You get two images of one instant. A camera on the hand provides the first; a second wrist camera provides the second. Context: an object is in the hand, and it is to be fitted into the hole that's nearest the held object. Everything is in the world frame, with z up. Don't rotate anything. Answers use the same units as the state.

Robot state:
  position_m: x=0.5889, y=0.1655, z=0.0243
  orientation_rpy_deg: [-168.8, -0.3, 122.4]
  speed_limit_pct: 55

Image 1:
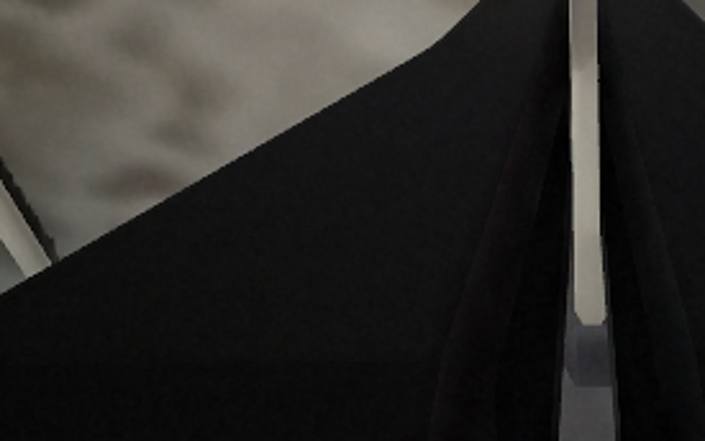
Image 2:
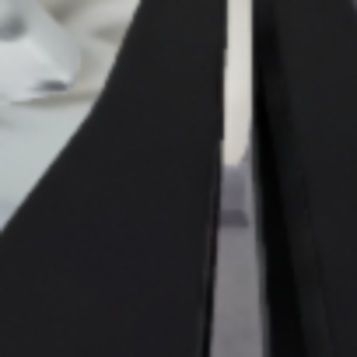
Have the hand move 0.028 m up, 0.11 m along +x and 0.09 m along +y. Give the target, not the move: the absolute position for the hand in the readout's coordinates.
x=0.6989, y=0.2555, z=0.0523
